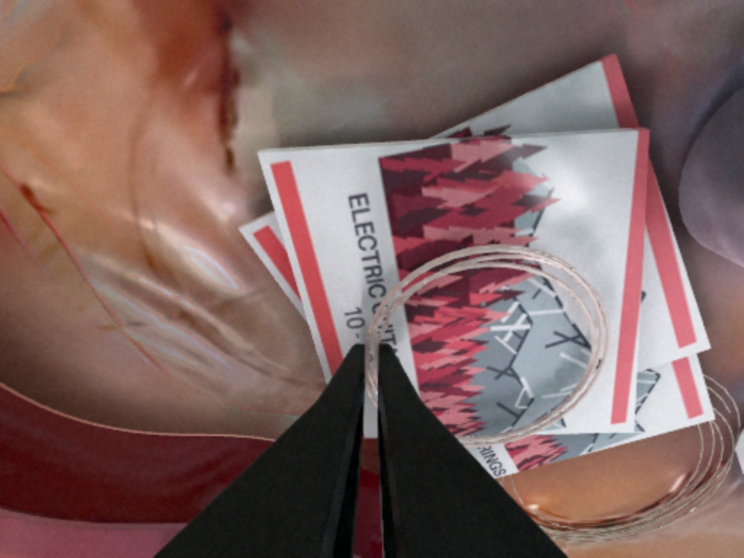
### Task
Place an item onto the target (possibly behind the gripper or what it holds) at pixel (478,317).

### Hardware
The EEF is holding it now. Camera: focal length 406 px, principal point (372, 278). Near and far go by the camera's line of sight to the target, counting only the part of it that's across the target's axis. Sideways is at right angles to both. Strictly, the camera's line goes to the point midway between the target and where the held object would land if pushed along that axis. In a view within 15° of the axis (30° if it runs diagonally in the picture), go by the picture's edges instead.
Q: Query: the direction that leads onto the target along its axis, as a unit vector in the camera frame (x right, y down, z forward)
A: [0.00, -0.44, 0.90]

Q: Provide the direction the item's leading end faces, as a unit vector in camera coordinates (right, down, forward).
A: [0.02, -0.44, 0.90]

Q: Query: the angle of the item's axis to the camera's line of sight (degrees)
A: 39

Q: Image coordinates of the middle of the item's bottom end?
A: (484, 354)

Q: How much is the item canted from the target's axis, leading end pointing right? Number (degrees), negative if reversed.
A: 1

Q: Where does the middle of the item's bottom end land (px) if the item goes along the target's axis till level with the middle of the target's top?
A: (480, 343)

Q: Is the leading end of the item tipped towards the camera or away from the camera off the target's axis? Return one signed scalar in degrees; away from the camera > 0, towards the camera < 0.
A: 1

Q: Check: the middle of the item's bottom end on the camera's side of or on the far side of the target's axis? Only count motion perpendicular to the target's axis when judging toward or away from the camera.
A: far side

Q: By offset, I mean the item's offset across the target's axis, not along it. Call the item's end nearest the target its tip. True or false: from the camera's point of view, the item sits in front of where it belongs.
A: False
